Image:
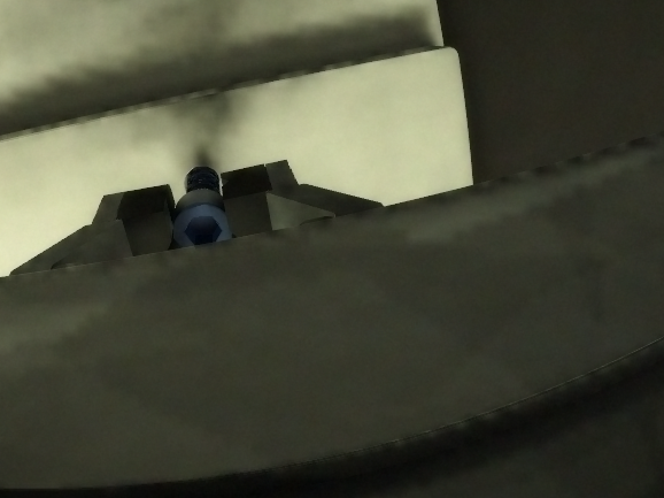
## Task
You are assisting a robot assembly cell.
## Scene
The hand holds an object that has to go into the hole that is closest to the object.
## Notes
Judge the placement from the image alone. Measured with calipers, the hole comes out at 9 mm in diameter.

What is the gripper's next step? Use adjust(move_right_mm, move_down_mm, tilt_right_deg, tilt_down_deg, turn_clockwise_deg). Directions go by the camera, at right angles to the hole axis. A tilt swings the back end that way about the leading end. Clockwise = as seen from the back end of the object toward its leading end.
adjust(-0.3, 1.7, 0, -7, 0)
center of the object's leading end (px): (203, 180)
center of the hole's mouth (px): (202, 183)
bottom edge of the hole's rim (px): (202, 200)
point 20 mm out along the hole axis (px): (201, 206)
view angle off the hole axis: 15°
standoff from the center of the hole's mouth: 3.6 mm
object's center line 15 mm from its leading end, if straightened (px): (203, 197)
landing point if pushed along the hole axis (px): (203, 177)
